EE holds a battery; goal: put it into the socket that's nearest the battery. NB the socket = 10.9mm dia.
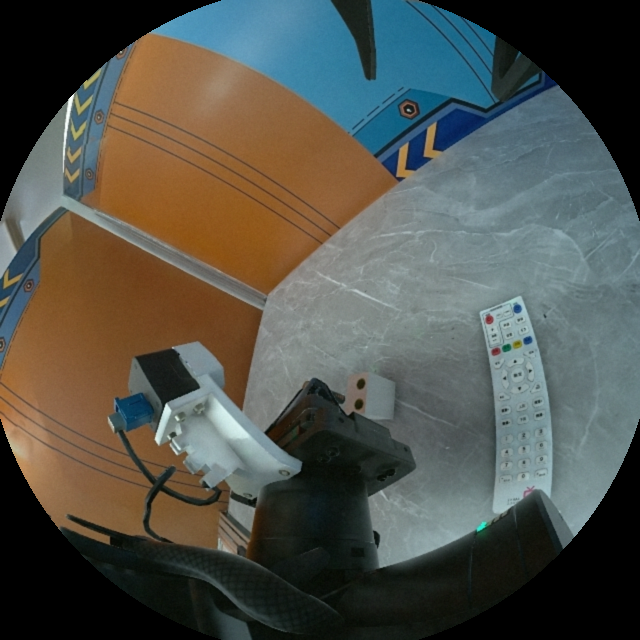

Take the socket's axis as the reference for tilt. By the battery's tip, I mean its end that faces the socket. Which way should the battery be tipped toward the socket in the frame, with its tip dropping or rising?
rising
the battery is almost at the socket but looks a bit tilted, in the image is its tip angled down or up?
its tip is angled down.
